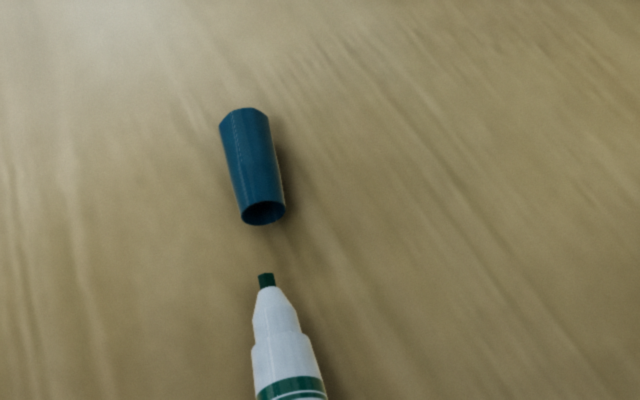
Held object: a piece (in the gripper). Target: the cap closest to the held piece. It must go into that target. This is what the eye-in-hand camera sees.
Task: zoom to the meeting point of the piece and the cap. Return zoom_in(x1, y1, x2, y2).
zoom_in(130, 170, 350, 390)
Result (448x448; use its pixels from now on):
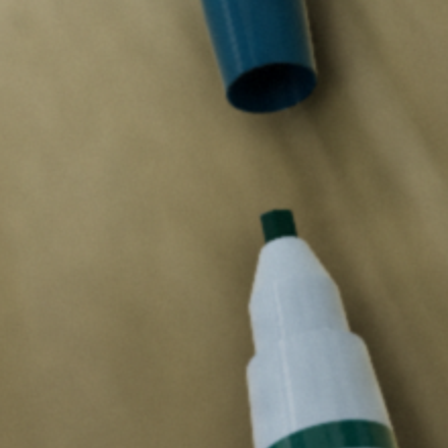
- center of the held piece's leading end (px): [272, 208]
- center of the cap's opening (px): [272, 88]
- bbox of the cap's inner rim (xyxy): [228, 62, 314, 112]
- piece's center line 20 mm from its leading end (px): [297, 333]
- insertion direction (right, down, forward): [-0.23, -0.81, 0.53]
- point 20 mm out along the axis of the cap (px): [298, 205]
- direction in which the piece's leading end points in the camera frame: [-0.23, -0.74, 0.63]
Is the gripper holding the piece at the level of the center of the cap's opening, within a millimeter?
no
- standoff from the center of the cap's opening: 19.4 mm
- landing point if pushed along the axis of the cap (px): [247, 94]
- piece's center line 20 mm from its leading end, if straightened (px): [300, 341]
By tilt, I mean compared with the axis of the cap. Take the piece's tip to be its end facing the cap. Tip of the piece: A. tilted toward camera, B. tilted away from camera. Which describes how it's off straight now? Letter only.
B
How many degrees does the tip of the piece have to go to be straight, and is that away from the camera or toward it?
7°, toward the camera
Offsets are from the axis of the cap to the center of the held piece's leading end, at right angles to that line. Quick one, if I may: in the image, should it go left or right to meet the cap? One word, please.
right
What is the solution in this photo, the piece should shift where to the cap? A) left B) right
B
